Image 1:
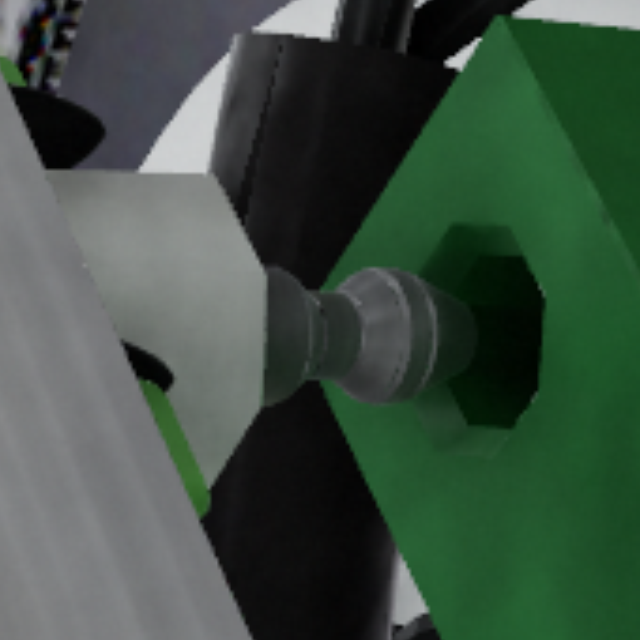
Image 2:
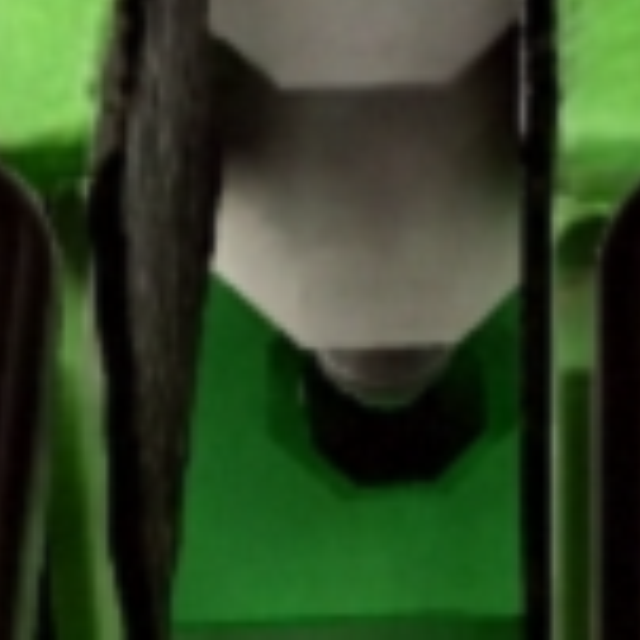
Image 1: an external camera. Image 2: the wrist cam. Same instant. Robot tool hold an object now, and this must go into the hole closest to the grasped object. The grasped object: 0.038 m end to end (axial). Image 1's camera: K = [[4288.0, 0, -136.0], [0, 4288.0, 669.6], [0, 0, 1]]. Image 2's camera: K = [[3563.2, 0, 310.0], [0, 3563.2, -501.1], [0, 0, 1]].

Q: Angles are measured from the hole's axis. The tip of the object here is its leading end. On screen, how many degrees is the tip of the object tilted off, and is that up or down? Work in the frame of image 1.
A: 2°, up

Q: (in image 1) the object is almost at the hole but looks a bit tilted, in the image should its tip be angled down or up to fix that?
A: its tip should be angled down.
